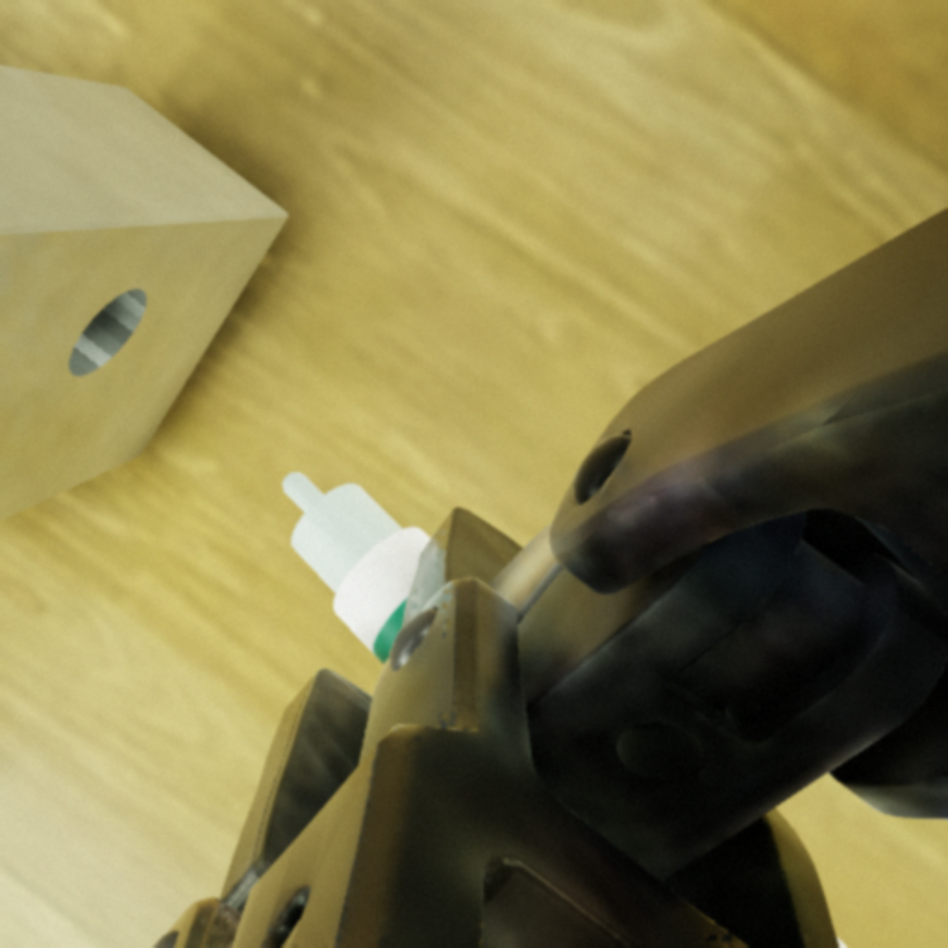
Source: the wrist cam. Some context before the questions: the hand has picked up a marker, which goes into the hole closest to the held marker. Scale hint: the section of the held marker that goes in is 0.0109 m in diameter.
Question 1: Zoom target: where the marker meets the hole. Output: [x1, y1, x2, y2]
[0, 130, 560, 690]
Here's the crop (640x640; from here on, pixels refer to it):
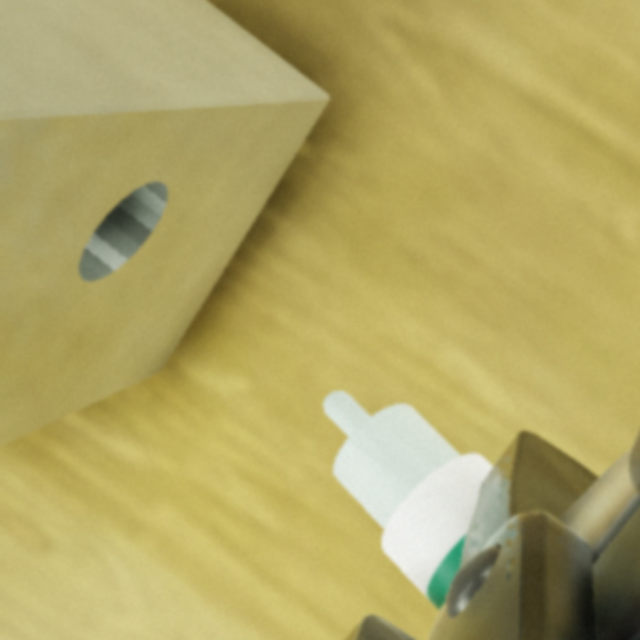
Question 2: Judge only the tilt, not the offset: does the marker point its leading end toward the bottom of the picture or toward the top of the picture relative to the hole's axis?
up
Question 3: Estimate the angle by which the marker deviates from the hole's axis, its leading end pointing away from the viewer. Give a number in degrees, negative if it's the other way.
20
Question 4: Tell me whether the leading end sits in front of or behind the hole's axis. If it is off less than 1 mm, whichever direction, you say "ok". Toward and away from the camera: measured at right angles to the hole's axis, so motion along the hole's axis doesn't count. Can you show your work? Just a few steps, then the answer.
Leading end at (329, 395), hole at (124, 232)
Gap along the axis ≈ 28.1 mm
Pushed straight in, it lands at (127, 239)
Its miss has a component of 7.3 px away from the viewer
Scale that way ≈ 3.38 px/mm
Offset = 7.3 / 3.38 = 2.2 mm
So: behind
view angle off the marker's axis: 62 degrees
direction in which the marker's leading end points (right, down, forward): [-0.68, -0.64, 0.35]
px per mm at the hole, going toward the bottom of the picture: 9.3
